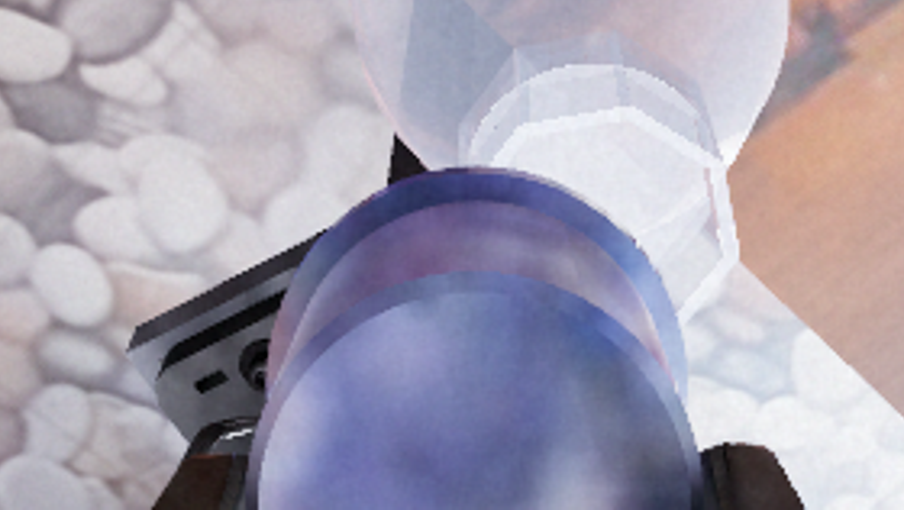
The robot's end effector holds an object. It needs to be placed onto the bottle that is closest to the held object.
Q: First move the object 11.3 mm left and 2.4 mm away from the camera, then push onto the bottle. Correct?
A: No. That move goes the wrong way. Swing the object's rear end 15° away from the camera, pivoting on its leading end. Move the object 11.3 mm right and 2.4 mm away from the camera. Then guide it straight on.
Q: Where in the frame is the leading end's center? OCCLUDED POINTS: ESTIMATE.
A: x=477, y=371
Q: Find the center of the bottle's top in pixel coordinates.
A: x=599, y=233
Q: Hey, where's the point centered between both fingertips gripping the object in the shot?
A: x=477, y=500
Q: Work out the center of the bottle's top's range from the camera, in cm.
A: 13.4 cm
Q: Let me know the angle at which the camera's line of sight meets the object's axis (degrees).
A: 24
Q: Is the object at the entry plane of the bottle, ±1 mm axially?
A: no
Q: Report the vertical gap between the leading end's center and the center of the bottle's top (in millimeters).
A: 21.6
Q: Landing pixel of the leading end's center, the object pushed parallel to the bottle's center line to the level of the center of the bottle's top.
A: x=480, y=217
